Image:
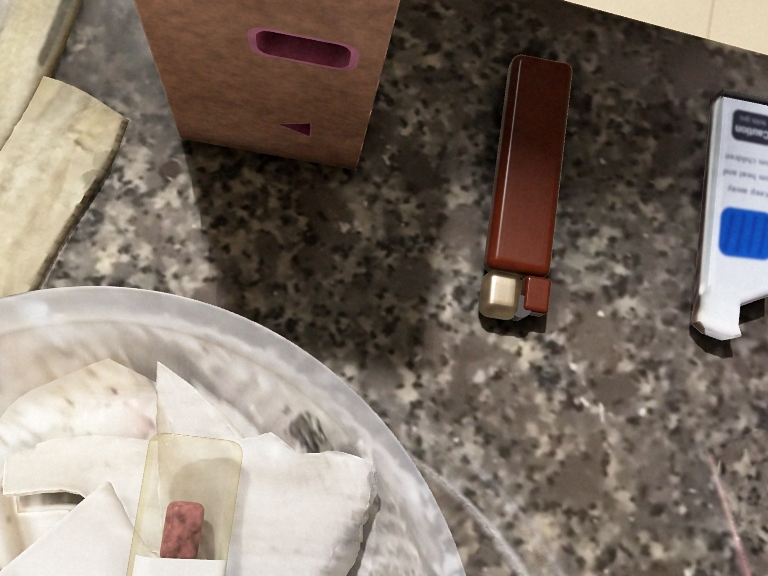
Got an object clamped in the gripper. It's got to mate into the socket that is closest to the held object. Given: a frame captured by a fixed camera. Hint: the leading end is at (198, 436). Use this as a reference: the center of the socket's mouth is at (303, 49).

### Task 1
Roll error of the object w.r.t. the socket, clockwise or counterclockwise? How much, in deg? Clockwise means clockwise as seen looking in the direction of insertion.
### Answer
26° clockwise
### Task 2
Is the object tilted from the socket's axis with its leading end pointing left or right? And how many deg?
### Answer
2° left
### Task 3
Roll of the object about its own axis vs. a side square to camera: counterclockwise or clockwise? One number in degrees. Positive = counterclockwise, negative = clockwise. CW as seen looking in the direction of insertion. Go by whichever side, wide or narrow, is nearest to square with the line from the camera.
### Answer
-20
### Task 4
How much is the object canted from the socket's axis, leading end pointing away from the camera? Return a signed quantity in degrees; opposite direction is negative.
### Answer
-1
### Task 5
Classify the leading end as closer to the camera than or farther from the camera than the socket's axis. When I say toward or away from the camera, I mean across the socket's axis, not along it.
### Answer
farther
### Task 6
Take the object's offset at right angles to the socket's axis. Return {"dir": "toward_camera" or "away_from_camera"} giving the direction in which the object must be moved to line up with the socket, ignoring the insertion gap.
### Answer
{"dir": "toward_camera"}
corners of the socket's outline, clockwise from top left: (255, 28), (352, 47), (348, 69), (256, 52)
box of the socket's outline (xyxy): [255, 28, 352, 69]
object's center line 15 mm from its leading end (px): (187, 506)
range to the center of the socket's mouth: 20.1 cm
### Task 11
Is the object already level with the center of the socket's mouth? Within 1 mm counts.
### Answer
no
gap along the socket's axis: 88.6 mm
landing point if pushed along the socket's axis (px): (268, 67)
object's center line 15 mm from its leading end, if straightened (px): (185, 506)
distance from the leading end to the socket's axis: 15.2 mm
